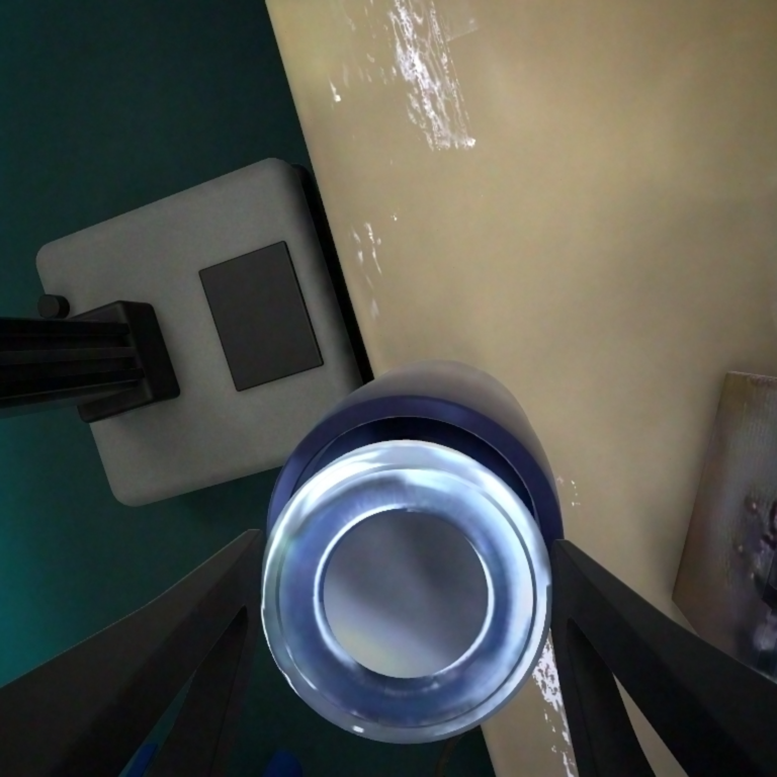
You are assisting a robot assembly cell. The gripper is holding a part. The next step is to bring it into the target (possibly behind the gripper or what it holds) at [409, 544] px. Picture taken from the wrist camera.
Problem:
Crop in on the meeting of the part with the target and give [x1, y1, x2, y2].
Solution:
[240, 290, 670, 720]
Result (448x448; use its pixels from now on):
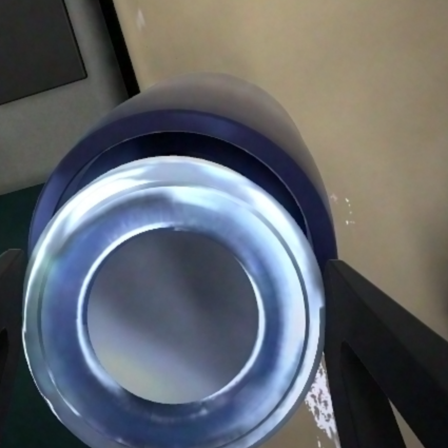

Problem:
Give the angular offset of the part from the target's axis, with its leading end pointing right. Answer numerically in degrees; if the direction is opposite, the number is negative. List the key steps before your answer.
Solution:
Leading end at (172, 294)
10 mm back along its center line: (172, 309)
If it were straight, that would be at (166, 316)
The difference has a component of 4.2 px right
At about 5.07 px/mm, that's 4.2 / 5.07 = 0.8 mm
Its back end leans asin(0.8 / 10) = 5° that way, so its leading end points left
=> -5

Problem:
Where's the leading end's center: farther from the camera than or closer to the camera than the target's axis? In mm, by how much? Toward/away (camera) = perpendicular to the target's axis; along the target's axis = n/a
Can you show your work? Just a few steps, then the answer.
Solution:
Leading end at (172, 294), target at (176, 264)
Gap along the axis ≈ 8.3 mm
Pushed straight in, it lands at (176, 279)
Its miss has a component of 14.2 px farther from the camera
Scale that way ≈ 4.15 px/mm
Offset = 14.2 / 4.15 = 3.4 mm
=> 3.4 mm farther

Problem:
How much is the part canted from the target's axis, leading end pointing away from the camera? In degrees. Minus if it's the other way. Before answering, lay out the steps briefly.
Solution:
If it were straight, the part would be seen about 25° from end-on
It's seen about 16° from end-on
Its back end leans 25 - 16 = 9° closer to the camera, so its leading end points farther from the camera
=> +9
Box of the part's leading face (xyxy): [34, 156, 310, 435]
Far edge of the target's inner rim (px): (141, 385)
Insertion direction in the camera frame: [0.15, -0.10, 0.98]
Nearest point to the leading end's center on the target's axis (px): (172, 279)
